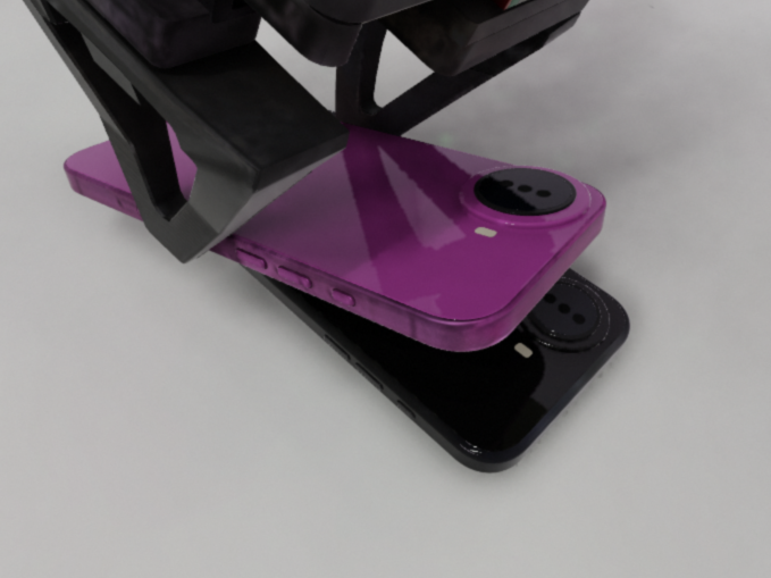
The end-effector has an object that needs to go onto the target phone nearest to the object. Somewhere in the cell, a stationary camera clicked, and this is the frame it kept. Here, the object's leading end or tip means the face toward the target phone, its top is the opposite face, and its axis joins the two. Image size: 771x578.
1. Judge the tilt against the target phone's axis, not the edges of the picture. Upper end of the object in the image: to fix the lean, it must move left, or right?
right

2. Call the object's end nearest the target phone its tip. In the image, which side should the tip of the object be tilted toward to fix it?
Left

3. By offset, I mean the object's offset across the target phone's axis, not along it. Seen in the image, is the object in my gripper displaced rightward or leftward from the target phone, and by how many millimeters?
Leftward, 20.4 mm

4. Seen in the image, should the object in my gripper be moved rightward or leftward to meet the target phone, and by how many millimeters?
Rightward, 20.4 mm

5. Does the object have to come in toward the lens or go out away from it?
out

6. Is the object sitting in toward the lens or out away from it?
in

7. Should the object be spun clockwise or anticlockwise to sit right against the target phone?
clockwise

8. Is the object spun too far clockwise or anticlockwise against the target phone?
anticlockwise

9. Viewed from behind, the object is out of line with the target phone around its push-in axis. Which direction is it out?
Counterclockwise

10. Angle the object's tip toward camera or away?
away
